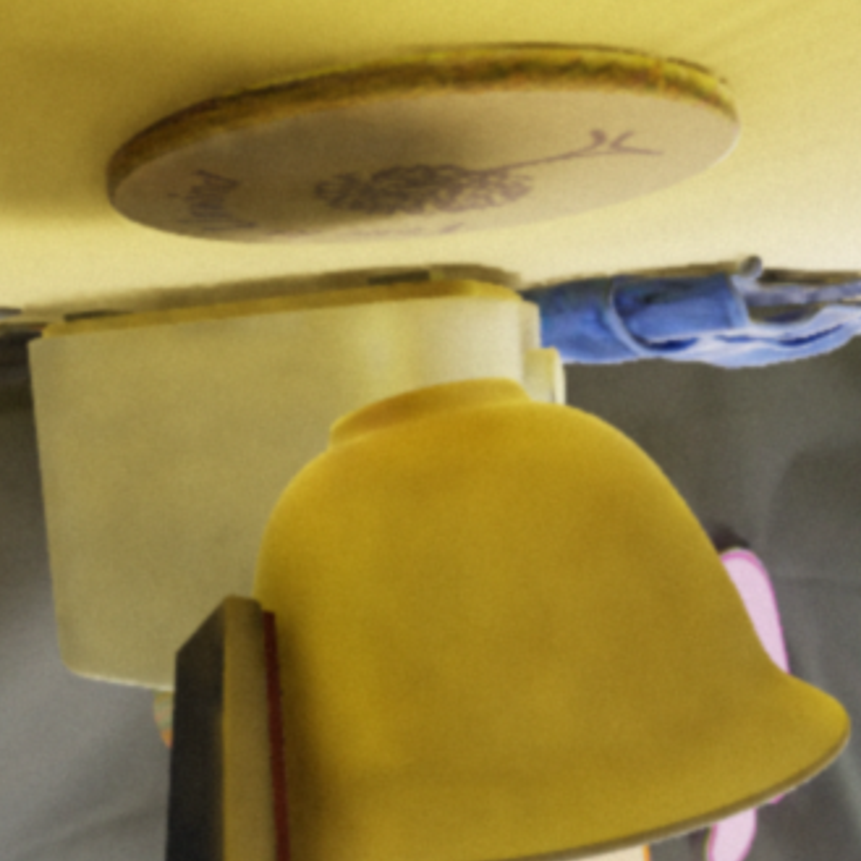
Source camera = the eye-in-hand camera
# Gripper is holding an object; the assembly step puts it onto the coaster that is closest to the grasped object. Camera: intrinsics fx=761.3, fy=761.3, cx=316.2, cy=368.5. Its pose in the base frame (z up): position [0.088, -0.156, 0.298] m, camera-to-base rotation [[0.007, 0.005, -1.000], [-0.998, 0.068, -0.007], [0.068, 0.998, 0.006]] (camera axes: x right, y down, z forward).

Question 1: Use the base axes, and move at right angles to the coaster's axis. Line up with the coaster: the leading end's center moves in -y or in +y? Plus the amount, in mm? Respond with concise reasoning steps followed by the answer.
Move right ≈ -0.1 mm, along [0.14, -0.99, 0.00]
Move away from the camera ≈ -3.9 mm, along [-0.99, -0.14, 0.00]
y: -0.1 × -0.99 + -3.9 × -0.14 = 0.6 mm
Answer: +y, 0.6 mm
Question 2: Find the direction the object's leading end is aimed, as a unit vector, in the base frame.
[-0.28, 0.14, -0.95]
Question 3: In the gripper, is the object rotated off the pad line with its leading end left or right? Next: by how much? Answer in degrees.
left, 19°
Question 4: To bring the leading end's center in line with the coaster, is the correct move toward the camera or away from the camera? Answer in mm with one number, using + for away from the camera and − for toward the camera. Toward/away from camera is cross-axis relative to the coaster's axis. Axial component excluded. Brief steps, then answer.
Leading end at (423, 408), coaster at (408, 195)
Gap along the axis ≈ 36.1 mm
Pushed straight on, it lands at (409, 200)
Its miss has a component of 4.8 px away from the camera
Scale that way ≈ 1.22 px/mm
Offset = 4.8 / 1.22 = 3.9 mm
Answer: -3.9
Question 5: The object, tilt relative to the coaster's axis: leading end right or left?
left
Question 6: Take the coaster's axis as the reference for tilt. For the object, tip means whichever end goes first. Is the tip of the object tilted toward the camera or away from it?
away
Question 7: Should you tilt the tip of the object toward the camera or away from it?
toward
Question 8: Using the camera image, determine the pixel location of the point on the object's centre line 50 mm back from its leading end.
(503, 715)
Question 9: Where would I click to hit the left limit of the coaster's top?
(128, 222)
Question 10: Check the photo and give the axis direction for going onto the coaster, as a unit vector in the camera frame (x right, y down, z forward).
[-0.07, -1.00, -0.01]
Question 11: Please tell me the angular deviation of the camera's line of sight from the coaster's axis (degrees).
78°
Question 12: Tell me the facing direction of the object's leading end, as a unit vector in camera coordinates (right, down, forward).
[-0.21, -0.94, 0.27]
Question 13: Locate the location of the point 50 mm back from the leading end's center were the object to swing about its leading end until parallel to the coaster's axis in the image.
(443, 696)
